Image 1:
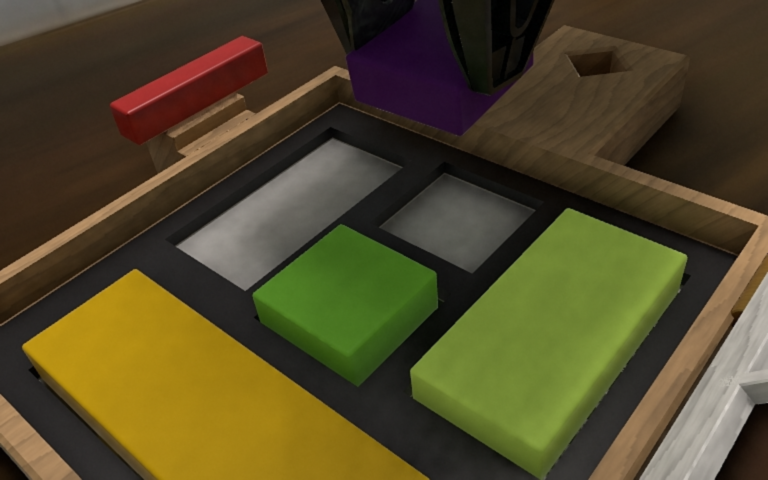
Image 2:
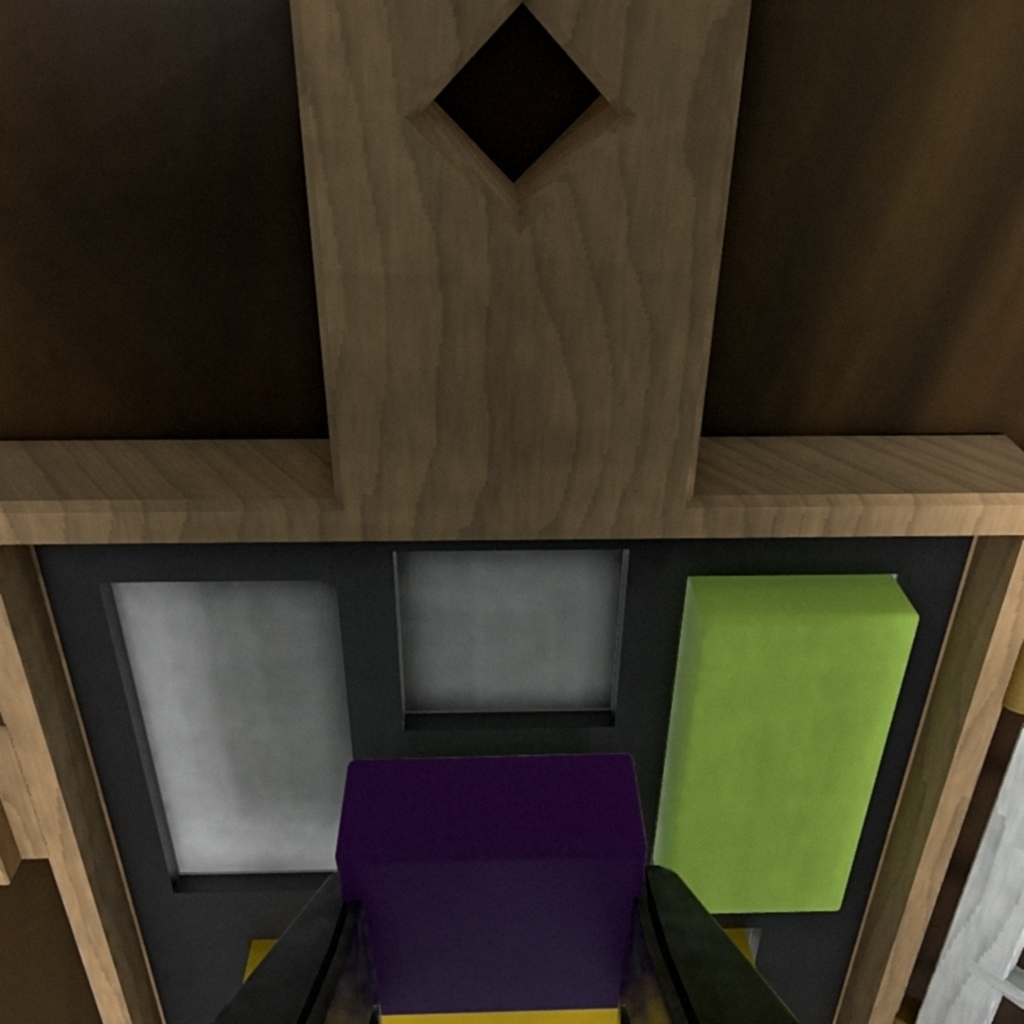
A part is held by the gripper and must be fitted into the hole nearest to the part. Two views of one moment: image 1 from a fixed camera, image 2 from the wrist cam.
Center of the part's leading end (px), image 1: [444, 83]
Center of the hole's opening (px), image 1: [456, 212]
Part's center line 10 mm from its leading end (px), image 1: [439, 41]
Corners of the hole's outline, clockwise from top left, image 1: [368, 222], [443, 161], [545, 201], [472, 274]
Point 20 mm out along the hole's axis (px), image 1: [455, 141]
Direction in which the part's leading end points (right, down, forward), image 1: [0.16, 0.69, 0.71]
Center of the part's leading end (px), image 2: [493, 840]
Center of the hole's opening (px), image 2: [510, 644]
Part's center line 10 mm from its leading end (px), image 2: [494, 930]
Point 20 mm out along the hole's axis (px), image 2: [516, 752]
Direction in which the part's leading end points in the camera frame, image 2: [-0.02, -0.59, 0.81]
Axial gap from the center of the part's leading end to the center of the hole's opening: 33.1 mm
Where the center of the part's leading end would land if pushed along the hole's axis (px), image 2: [488, 642]
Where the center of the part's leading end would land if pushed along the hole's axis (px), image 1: [448, 206]

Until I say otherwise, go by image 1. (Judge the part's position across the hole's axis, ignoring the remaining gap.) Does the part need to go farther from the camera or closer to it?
Closer to the camera, by 2.1 mm.

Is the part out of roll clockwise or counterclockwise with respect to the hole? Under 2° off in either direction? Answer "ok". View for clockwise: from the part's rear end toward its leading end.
ok

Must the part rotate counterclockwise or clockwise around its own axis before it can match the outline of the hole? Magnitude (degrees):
1° clockwise

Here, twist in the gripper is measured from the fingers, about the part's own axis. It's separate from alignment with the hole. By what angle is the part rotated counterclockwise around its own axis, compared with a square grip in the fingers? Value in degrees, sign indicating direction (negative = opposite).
0

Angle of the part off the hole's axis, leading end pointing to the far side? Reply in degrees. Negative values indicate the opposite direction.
4

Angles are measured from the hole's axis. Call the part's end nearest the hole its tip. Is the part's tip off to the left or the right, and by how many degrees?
The right, 4°

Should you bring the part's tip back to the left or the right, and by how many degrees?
The left, 4°

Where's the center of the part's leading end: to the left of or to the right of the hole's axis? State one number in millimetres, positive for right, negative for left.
-2.0

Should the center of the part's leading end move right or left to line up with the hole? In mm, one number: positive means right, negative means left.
2.0
